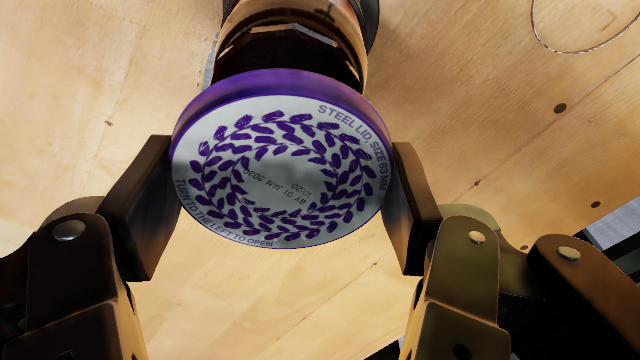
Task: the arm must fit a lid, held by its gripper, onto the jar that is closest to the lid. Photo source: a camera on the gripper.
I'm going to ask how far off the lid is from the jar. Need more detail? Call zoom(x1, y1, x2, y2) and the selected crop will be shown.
zoom(90, 0, 450, 360)
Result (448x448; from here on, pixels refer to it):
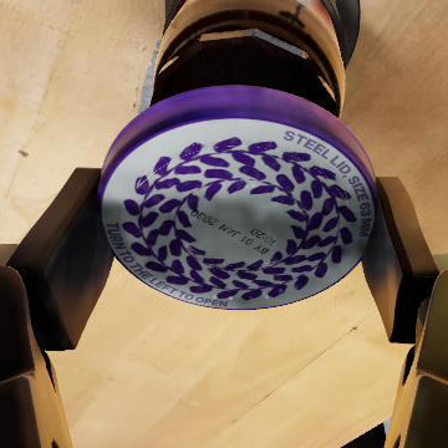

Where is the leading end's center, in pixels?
(242, 207)

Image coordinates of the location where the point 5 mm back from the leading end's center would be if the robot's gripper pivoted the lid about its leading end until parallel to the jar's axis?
(240, 219)

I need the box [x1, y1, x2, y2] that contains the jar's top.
[147, 36, 336, 209]

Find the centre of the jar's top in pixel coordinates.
(243, 134)

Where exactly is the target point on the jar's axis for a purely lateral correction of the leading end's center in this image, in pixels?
(231, 204)

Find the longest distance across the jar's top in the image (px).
193 px

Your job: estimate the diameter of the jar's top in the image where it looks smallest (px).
171 px

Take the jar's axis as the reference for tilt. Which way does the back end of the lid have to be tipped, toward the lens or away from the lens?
Toward the lens

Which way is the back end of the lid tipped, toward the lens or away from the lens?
Away from the lens

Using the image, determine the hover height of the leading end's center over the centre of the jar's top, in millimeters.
37.1 mm

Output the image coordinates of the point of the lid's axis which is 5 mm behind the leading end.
(241, 221)

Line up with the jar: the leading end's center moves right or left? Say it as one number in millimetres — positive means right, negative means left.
-2.6

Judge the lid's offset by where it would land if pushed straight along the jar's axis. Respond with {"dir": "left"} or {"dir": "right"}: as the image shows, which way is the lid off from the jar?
{"dir": "right"}

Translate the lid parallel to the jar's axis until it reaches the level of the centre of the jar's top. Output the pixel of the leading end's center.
(251, 137)

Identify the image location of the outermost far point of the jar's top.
(232, 210)
